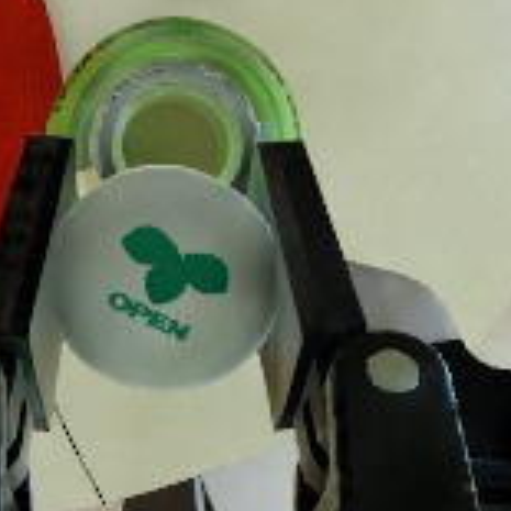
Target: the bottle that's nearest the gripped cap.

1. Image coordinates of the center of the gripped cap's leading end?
(161, 262)

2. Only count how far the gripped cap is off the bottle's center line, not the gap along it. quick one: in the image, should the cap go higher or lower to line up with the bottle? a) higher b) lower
a

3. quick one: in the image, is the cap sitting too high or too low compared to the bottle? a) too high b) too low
b

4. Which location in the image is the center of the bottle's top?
(177, 146)

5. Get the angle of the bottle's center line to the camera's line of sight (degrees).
1.3

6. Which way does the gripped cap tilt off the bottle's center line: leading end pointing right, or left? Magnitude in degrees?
1.2 degrees left

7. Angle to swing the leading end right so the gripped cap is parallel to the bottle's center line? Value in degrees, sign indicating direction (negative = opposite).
1.2

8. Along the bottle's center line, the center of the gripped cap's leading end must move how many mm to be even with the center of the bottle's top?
Hard to tell from nearly end-on: roughly 2 to 13 mm. A look from the side would settle it.

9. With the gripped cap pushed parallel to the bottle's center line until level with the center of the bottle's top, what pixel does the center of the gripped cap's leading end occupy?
(162, 255)

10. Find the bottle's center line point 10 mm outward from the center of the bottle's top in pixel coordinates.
(178, 145)
